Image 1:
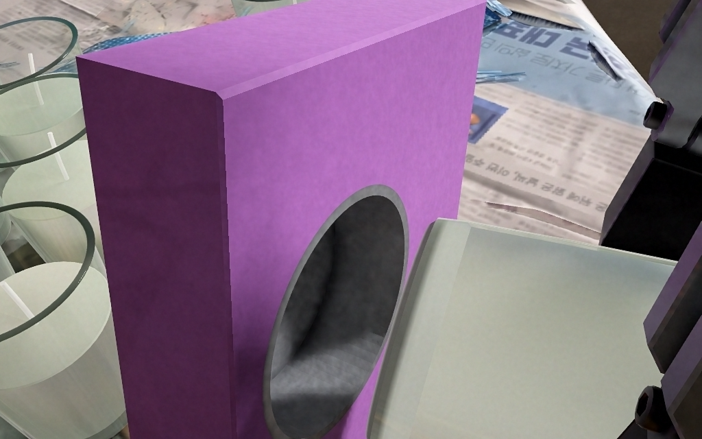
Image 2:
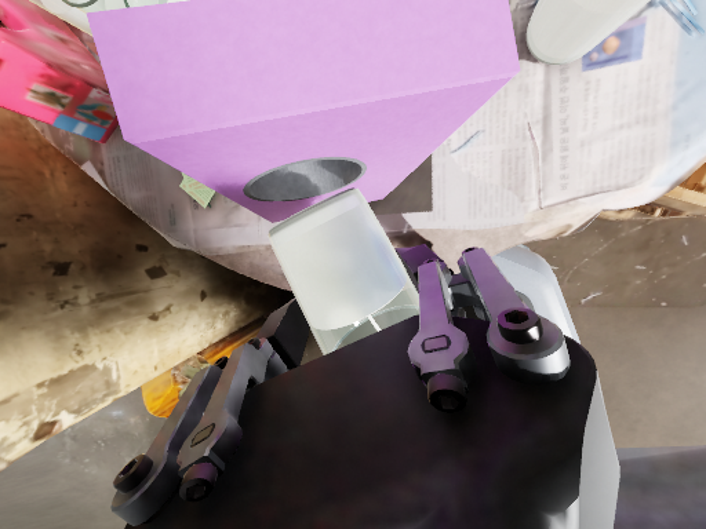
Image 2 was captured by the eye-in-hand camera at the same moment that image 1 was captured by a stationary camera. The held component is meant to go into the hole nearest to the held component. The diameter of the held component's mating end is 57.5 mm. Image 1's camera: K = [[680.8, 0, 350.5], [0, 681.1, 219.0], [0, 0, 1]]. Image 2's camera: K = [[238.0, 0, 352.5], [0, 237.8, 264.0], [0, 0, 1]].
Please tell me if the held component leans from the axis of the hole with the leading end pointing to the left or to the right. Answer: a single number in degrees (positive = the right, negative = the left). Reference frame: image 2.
-14

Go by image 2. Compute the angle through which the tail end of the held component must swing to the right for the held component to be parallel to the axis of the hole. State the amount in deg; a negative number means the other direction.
-14

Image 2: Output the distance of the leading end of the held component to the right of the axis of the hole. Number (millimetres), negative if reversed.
-1.1

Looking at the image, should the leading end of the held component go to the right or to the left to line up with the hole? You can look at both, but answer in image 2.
Right

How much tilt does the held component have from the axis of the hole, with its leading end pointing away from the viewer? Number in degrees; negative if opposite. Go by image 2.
-7

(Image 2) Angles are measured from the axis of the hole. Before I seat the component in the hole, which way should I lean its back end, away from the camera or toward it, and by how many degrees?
Toward the camera, by 7 degrees.

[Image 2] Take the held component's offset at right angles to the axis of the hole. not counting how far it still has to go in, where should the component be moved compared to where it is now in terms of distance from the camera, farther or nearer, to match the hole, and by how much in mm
farther, 3.5 mm

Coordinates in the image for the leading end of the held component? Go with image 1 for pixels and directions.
[400, 328]

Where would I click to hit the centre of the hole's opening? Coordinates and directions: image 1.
[346, 317]

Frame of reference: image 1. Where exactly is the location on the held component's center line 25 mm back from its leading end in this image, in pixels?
[509, 363]

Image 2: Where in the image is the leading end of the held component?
[312, 209]

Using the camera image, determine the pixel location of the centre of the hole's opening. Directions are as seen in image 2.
[307, 183]

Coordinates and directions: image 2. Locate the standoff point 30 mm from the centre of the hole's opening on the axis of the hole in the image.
[321, 237]

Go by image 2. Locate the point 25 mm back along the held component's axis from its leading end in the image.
[334, 251]

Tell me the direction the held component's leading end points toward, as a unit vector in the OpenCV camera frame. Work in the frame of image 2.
[-0.45, -0.87, -0.21]

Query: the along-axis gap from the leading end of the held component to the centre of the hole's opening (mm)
14.6

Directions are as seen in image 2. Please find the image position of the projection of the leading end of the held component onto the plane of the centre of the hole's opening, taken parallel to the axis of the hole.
[305, 182]

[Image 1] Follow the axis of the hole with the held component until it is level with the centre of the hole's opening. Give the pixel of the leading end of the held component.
[344, 307]

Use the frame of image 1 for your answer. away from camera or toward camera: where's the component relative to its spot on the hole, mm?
toward camera, 3.0 mm
